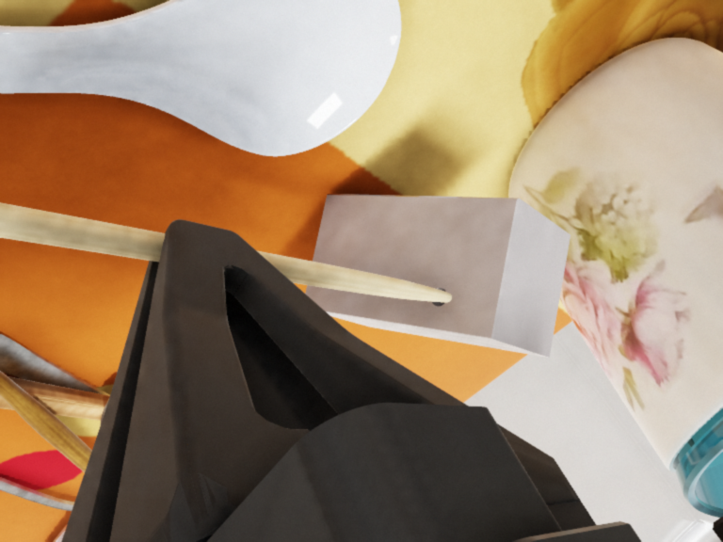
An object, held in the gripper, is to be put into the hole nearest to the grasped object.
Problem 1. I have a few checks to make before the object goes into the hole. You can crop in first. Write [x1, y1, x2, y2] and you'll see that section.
[380, 240, 510, 370]
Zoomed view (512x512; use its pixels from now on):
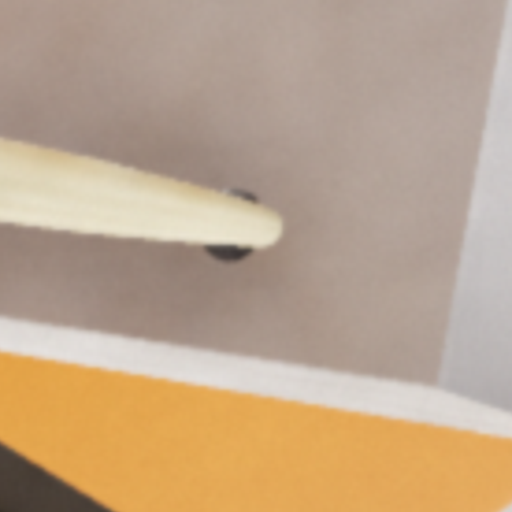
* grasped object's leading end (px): (271, 227)
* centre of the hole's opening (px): (231, 225)
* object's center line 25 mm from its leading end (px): (18, 185)
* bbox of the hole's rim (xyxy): [199, 188, 264, 261]
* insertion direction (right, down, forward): [0.59, 0.22, 0.77]
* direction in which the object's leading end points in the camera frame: [0.71, 0.13, 0.69]
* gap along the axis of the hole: 2.9 mm
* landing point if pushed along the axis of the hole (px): (292, 236)
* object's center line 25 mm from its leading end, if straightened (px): (68, 149)
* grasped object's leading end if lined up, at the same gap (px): (210, 217)

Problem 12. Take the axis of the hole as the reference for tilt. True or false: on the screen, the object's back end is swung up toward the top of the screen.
False

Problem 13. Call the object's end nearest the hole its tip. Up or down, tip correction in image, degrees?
Down 7°

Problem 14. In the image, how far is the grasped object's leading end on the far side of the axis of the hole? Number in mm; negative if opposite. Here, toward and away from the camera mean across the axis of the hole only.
-4.9

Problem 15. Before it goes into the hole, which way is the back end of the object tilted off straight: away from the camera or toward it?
The back end is tilted 7° away from the camera.

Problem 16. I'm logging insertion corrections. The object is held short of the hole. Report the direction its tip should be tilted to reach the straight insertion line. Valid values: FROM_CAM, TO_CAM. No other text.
FROM_CAM
